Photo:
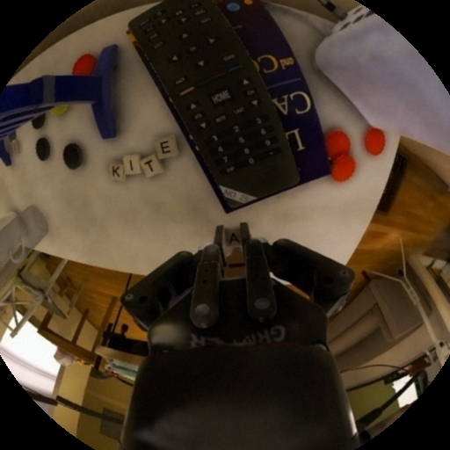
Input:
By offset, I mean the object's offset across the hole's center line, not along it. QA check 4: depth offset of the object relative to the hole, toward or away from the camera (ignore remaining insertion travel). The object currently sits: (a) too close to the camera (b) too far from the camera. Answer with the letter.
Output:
a
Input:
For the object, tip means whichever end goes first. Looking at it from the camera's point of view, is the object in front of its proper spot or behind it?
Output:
front
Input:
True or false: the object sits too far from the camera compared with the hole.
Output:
False
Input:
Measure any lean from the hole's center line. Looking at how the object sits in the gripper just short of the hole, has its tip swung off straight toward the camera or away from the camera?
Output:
Its tip has swung 7° toward the camera.
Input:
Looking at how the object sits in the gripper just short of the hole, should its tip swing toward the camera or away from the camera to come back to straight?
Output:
Its tip should swing 7° away from the camera.
